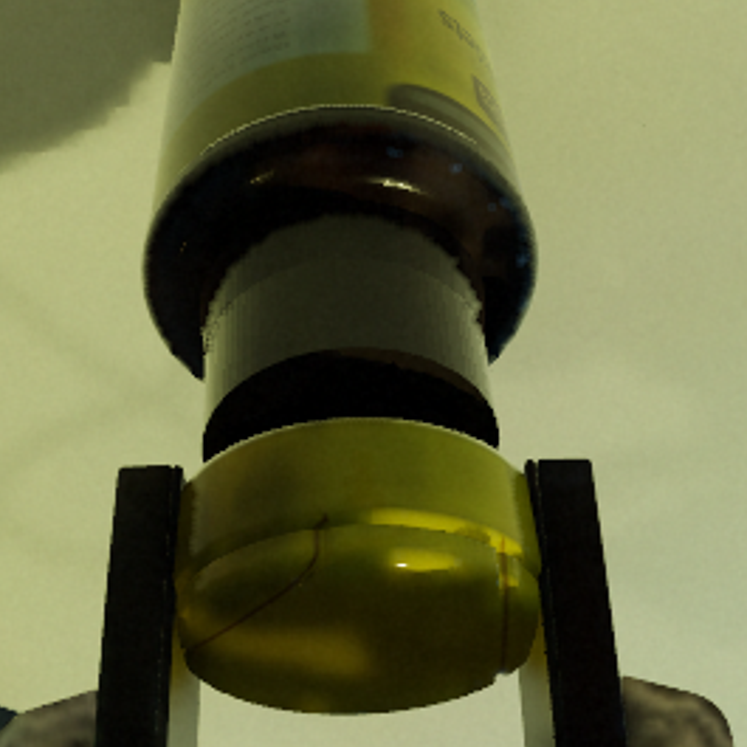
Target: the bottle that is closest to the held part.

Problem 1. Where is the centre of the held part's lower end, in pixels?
[354, 521]
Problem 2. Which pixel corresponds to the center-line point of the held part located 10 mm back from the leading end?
[357, 601]
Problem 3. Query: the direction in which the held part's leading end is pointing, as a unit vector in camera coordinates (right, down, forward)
[-0.07, -0.88, 0.48]
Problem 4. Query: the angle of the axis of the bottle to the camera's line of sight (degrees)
51
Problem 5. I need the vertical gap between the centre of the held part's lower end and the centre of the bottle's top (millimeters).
4.9
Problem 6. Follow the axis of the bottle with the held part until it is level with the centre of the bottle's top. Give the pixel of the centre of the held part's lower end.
[352, 487]
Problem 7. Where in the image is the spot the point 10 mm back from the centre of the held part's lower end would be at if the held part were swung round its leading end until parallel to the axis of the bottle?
[358, 597]
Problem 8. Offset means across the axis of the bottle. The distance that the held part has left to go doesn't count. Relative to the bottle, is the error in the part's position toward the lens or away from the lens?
Away from the lens
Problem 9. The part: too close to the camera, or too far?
Too far
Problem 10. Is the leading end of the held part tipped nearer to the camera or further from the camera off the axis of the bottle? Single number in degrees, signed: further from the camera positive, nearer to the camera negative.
-5
